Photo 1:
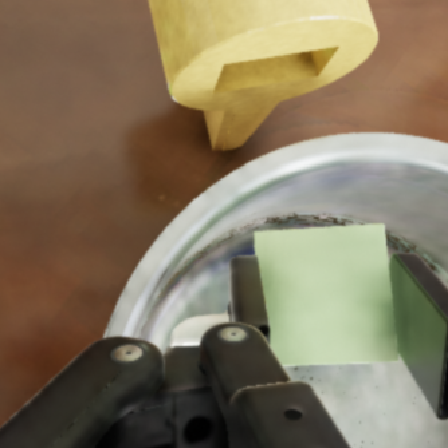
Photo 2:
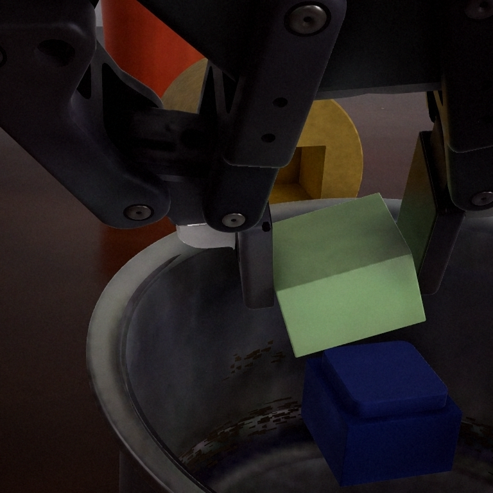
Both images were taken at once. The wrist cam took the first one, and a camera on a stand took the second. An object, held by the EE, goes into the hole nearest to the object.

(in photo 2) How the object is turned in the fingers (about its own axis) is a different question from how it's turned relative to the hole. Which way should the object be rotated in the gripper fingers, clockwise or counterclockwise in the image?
Clockwise
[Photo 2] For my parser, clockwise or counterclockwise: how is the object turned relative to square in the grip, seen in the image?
counterclockwise
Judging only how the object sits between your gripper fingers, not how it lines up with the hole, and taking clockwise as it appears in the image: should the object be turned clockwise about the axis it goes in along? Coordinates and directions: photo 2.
Yes
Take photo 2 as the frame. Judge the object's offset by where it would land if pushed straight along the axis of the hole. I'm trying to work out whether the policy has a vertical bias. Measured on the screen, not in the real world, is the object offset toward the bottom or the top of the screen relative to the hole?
Top
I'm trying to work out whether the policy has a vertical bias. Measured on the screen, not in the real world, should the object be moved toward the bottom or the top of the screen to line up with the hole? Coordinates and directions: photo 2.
Bottom
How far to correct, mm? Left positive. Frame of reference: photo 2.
-0.8 mm
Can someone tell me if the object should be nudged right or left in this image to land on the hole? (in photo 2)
It should be nudged right.
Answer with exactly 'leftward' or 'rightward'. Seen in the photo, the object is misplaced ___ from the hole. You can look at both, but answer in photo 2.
leftward
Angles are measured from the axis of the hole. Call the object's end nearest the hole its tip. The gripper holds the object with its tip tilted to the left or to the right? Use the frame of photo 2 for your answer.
The tip is tilted to the right.
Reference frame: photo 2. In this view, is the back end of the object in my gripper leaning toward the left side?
Yes
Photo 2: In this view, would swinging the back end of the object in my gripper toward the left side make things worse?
Yes
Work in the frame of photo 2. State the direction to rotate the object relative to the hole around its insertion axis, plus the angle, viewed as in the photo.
clockwise, 19.1°
